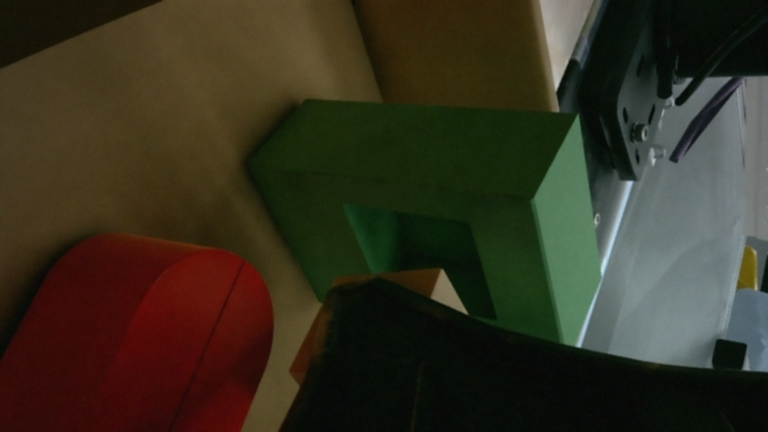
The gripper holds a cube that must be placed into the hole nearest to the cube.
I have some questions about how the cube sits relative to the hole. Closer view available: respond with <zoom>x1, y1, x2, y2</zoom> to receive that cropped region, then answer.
<zoom>320, 130, 610, 420</zoom>
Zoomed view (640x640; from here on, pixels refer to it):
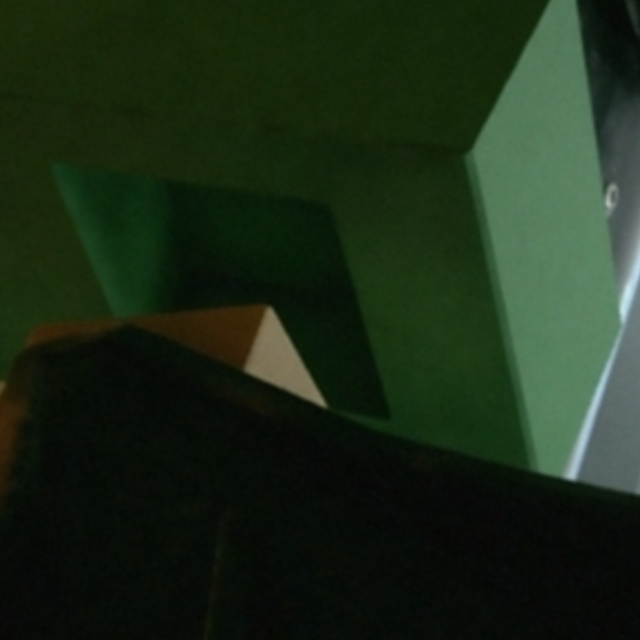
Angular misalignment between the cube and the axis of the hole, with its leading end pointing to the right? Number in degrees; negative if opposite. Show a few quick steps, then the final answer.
Leading end at (203, 403)
10 mm back along its center line: (176, 472)
If it were straight, that would be at (163, 471)
The difference has a component of 11.6 px to the right
At about 9.13 px/mm, that's 11.6 / 9.13 = 1.3 mm
Its tail end leans asin(1.3 / 10) = 7° that way, so its leading end points to the left
So: -7
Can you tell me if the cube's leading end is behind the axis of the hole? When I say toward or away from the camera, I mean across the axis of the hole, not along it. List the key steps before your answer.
Leading end at (203, 403), hole at (221, 293)
Gap along the axis ≈ 12.5 mm
Pushed straight in, it lands at (250, 324)
Its miss has a component of 11.8 px away from the viewer
Scale that way ≈ 4.68 px/mm
Offset = 11.8 / 4.68 = 2.5 mm
So: Yes
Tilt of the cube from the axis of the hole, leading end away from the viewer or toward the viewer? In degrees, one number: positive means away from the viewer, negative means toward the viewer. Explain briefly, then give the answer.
If it were straight, the cube would be seen about 60° from end-on
It's seen about 54° from end-on
Its tail end leans 60 - 54 = 6° toward the viewer, so its leading end points away from the viewer
So: +6
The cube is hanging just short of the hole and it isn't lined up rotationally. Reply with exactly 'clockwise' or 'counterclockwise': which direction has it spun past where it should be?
counterclockwise
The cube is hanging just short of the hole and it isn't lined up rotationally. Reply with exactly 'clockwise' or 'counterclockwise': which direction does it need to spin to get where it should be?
clockwise
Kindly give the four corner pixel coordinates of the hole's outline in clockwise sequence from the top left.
(47, 162), (329, 203), (392, 422), (135, 365)
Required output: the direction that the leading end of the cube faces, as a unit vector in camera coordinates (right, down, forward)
[0.32, -0.67, 0.67]
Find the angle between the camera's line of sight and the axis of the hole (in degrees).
56°
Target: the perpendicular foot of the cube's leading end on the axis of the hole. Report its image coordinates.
(173, 371)
